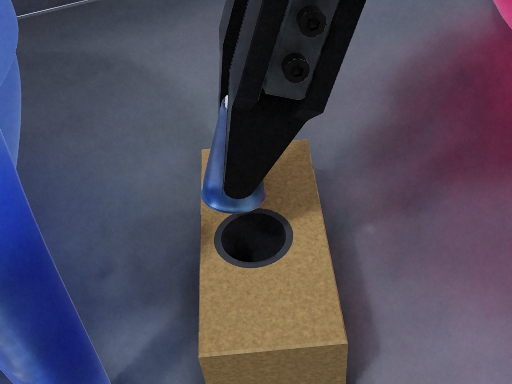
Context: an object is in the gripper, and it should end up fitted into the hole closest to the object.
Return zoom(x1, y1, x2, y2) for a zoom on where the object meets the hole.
zoom(150, 120, 300, 270)
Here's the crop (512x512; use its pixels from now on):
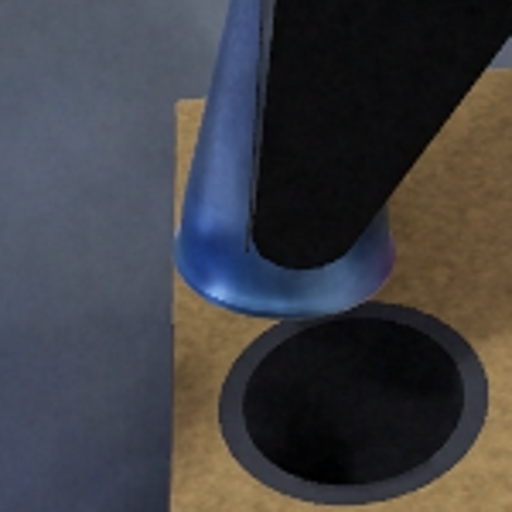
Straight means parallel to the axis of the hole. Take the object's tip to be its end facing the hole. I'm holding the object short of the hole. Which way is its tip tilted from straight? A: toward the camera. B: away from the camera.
A
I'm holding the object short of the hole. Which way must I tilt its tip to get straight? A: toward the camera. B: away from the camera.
B
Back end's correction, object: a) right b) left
b
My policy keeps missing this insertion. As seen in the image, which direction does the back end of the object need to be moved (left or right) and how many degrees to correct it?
Left, 8 degrees
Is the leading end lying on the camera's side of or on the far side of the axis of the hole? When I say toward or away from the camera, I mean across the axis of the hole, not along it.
far side
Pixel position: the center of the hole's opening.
[353, 398]
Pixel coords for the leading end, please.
[284, 252]
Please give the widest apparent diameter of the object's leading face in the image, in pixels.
222 px
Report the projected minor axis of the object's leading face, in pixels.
130 px
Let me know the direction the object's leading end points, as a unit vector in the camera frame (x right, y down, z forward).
[-0.05, 0.81, 0.58]
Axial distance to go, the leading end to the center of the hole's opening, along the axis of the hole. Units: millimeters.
17 mm
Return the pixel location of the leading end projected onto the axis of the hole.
[336, 261]
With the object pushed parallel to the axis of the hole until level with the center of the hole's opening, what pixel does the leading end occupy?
[305, 389]
